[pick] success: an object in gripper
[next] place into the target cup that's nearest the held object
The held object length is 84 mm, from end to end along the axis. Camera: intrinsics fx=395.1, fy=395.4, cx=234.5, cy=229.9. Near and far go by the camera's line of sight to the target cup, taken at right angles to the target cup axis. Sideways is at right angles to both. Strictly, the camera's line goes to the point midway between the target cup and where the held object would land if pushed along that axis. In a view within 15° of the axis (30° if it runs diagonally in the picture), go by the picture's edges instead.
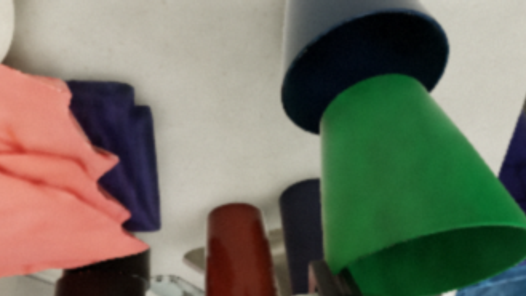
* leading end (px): (371, 115)
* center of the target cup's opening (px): (361, 84)
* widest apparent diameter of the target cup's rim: 172 px
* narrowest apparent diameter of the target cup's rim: 107 px
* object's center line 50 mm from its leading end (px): (400, 200)
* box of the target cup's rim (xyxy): [284, 12, 444, 135]
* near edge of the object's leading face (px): (360, 80)
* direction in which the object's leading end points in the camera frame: [-0.10, -0.88, 0.47]
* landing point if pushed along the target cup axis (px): (364, 94)
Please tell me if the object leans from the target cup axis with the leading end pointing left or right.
left
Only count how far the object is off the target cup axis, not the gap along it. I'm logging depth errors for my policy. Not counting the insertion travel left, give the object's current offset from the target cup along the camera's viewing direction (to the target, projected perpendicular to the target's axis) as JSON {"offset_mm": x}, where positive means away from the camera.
{"offset_mm": 7.8}
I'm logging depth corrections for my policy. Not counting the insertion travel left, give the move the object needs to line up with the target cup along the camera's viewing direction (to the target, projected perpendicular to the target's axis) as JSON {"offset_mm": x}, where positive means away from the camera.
{"offset_mm": -7.8}
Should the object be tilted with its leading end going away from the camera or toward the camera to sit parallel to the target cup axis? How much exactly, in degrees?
0°
